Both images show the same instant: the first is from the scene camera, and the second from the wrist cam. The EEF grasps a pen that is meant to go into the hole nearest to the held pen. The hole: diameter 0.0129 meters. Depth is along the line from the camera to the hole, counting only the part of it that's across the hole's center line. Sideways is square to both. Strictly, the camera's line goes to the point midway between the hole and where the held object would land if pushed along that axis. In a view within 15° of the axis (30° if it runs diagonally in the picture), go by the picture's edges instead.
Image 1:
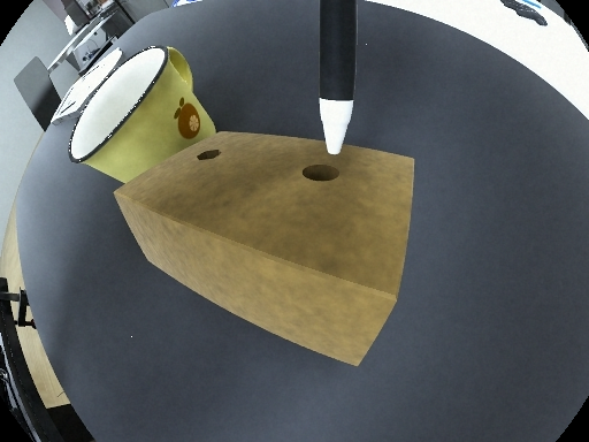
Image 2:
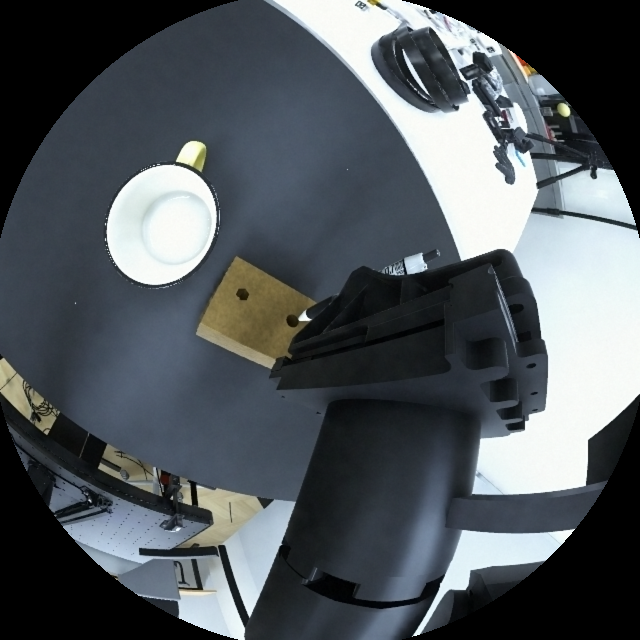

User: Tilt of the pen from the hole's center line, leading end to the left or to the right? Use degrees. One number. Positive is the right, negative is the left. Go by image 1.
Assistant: -1

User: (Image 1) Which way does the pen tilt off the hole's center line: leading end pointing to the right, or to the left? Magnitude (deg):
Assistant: left, 1°
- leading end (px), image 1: (333, 152)
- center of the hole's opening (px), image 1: (320, 172)
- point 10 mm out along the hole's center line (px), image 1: (321, 145)
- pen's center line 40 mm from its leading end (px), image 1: (338, 28)
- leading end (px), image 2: (300, 319)
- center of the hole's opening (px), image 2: (292, 320)
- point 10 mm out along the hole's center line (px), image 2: (297, 318)
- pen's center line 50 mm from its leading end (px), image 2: (333, 302)
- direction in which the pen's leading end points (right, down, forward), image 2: [-0.58, 0.25, 0.77]
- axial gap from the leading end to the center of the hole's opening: 7 mm
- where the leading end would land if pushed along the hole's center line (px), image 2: (296, 321)
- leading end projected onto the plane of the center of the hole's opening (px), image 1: (332, 172)

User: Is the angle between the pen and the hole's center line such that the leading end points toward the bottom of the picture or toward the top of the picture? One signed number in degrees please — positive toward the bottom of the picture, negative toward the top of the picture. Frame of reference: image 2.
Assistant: -1

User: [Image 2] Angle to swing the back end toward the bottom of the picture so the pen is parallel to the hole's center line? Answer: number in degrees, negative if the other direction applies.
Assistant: -1

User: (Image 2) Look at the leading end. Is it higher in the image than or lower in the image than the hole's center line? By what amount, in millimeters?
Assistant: lower, 2 mm
